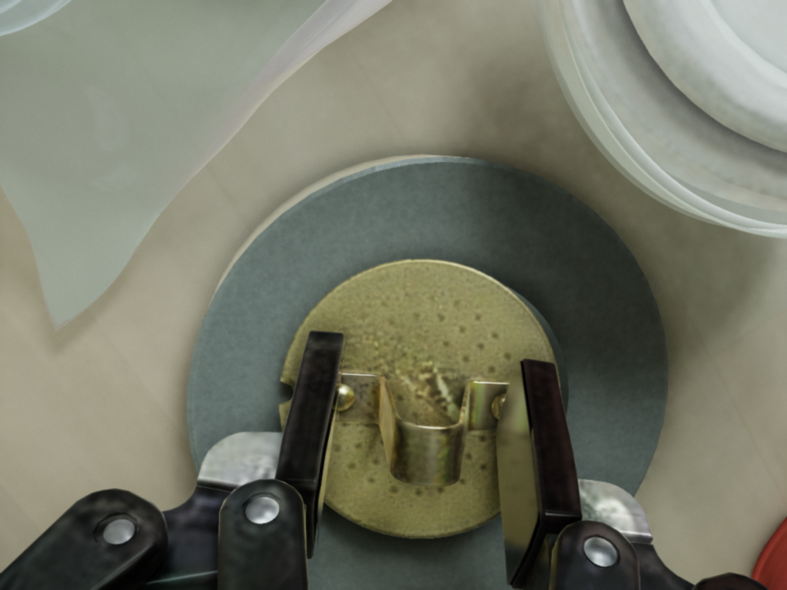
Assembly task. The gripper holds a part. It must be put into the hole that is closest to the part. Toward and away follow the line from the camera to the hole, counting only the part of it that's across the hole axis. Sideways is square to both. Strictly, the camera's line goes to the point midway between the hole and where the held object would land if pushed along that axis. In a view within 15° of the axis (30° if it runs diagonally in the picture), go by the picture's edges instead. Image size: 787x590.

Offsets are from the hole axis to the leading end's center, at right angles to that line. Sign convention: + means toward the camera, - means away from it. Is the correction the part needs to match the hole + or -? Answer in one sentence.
The correction is -.

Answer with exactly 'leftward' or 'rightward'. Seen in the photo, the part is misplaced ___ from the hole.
leftward

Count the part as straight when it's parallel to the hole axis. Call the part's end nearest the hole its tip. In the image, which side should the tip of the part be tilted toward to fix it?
Left

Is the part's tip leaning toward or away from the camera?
It's leaning away from the camera.

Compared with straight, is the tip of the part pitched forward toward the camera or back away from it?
The tip is pitched back away from the camera.
